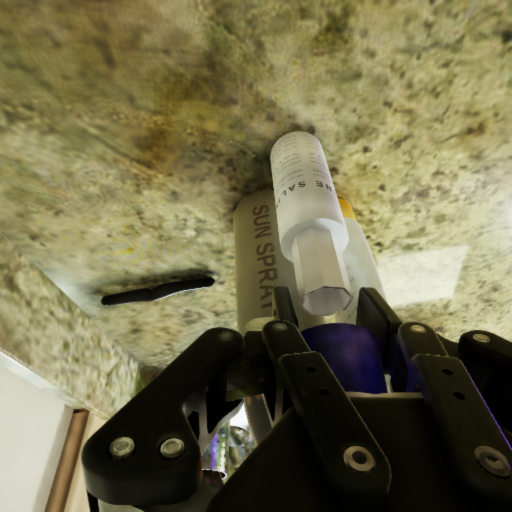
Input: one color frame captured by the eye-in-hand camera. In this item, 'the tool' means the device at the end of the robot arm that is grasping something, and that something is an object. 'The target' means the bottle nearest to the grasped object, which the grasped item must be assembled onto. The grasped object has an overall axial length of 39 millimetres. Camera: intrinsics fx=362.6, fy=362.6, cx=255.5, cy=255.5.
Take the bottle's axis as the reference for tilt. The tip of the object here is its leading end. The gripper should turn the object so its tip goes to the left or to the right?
So the tip goes to the left.
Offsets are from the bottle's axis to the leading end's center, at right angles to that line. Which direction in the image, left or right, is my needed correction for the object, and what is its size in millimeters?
Right, 1.1 mm
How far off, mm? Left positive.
1.1 mm
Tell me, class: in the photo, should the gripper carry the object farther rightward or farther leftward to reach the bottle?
It should carry it farther rightward.
